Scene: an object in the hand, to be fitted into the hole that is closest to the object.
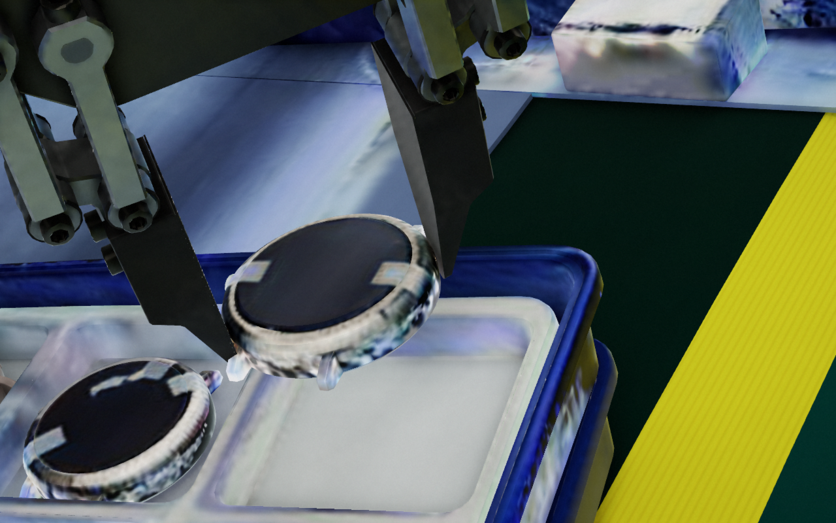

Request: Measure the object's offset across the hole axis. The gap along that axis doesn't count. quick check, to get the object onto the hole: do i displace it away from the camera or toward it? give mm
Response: toward the camera, 2.5 mm
